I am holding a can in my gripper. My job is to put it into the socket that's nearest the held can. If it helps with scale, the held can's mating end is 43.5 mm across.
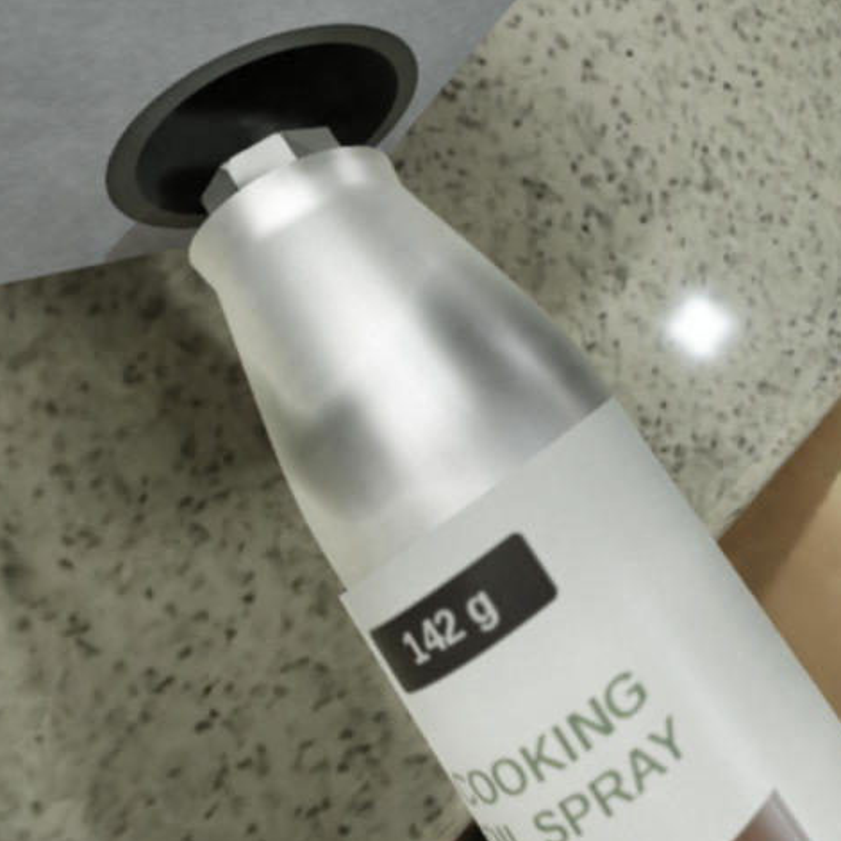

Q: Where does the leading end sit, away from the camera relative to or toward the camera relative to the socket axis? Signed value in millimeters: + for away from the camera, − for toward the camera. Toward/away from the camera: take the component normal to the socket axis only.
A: 5.2
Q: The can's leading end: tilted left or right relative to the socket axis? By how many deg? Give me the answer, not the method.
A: left, 1 degree
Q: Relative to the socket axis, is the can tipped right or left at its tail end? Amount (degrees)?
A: right, 1 degree
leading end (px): (274, 172)
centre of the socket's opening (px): (278, 135)
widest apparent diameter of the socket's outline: 282 px
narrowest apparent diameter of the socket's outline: 135 px
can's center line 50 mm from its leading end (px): (426, 404)
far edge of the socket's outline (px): (307, 184)
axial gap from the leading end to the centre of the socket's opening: 3.2 mm
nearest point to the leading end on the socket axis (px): (287, 150)
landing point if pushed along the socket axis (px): (265, 158)
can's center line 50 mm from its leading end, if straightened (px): (421, 407)
